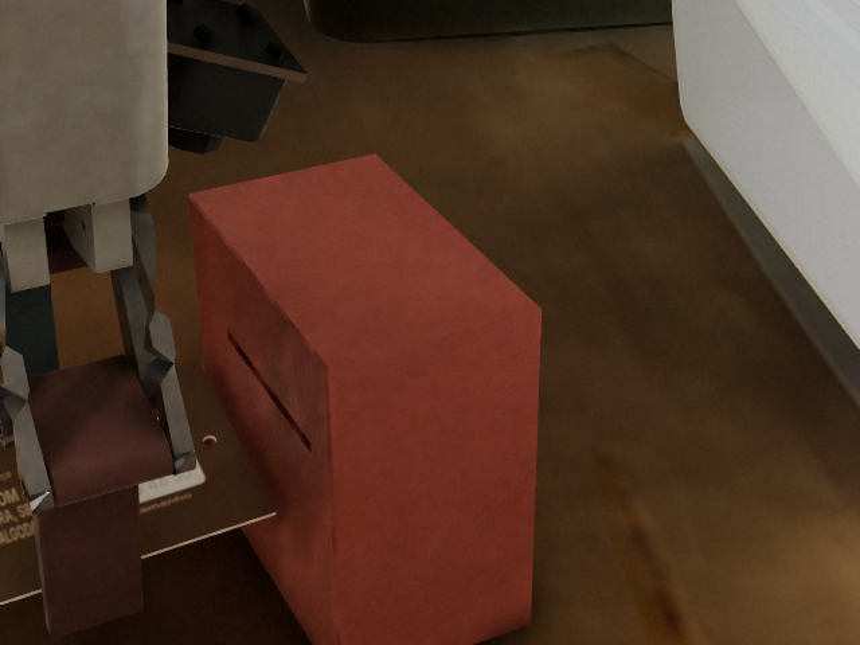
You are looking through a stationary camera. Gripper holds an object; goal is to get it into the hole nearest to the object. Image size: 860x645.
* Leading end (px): (235, 434)
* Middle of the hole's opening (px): (267, 388)
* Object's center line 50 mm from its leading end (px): (31, 496)
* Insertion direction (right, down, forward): [0.90, -0.23, 0.37]
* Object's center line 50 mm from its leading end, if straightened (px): (29, 491)
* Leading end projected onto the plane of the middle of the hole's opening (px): (247, 430)
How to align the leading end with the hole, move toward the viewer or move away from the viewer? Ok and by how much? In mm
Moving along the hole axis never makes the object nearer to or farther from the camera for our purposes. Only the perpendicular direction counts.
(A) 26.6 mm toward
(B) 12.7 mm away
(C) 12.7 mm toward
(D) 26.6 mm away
A
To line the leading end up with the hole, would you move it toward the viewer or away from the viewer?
Toward
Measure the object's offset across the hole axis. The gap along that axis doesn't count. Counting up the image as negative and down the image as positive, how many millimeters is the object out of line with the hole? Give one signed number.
+8.4 mm
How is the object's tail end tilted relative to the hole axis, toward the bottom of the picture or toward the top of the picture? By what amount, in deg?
Down, 2°
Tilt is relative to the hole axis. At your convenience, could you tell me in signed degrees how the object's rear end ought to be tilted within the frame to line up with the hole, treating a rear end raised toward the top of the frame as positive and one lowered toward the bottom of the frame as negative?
+2°
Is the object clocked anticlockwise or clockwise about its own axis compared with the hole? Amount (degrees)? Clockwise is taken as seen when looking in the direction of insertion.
Clockwise, 17°
